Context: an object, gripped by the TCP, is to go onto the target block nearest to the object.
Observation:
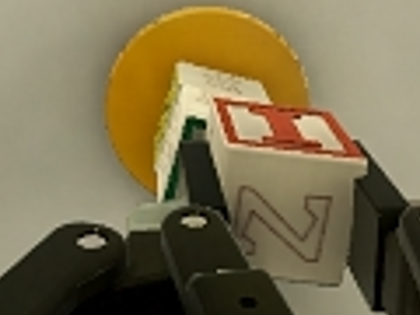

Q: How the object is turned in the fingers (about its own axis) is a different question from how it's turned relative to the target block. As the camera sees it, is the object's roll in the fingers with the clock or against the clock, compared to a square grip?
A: with the clock
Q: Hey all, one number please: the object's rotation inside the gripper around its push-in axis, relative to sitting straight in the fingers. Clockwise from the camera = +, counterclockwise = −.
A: 8°
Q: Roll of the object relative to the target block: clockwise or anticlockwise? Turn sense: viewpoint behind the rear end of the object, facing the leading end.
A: anticlockwise
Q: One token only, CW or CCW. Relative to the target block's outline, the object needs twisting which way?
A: CW
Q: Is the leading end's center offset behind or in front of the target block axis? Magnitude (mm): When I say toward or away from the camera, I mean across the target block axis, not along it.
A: in front, 4.7 mm
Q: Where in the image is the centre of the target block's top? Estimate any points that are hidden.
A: (226, 181)
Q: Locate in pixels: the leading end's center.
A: (260, 159)
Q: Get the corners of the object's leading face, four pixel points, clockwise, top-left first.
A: (210, 95), (331, 110), (309, 220), (193, 206)
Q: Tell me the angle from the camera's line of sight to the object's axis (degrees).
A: 26°
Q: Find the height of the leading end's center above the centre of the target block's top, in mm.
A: 3.5 mm
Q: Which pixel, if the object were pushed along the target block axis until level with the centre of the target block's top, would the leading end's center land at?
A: (259, 154)
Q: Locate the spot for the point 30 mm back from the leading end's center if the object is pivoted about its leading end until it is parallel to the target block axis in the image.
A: (280, 211)
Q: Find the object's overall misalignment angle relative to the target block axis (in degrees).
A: 4°
